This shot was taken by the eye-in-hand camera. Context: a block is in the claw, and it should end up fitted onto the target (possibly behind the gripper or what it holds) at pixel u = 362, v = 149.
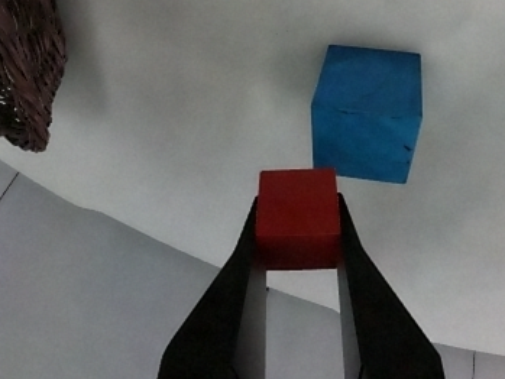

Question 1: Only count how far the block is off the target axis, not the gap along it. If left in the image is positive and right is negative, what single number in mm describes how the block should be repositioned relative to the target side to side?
-23.2 mm
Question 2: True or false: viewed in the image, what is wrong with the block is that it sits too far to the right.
False
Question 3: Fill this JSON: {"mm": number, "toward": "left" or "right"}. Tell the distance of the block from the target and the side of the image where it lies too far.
{"mm": 23.2, "toward": "left"}
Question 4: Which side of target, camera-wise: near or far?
Near.
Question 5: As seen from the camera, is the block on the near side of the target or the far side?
near
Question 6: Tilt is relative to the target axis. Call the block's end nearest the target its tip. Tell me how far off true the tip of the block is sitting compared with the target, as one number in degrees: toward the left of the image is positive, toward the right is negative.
14°
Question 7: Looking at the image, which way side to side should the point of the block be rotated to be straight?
Right
